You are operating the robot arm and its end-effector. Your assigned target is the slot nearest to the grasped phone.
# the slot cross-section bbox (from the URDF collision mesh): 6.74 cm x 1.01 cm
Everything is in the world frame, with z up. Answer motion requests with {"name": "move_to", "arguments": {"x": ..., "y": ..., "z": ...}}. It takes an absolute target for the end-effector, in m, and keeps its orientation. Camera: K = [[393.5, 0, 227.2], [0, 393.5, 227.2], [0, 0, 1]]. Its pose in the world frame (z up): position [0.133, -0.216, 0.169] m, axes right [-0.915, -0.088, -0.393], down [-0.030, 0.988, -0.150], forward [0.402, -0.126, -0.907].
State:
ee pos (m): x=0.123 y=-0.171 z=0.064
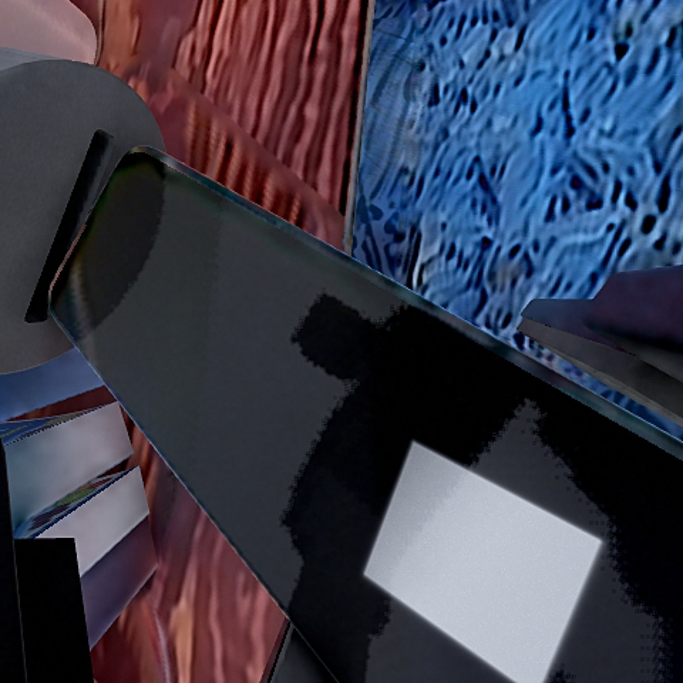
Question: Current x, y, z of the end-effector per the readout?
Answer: x=0.123 y=-0.171 z=0.064

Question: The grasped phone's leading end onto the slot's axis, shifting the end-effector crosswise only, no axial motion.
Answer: {"name": "move_to", "arguments": {"x": 0.124, "y": -0.167, "z": 0.066}}
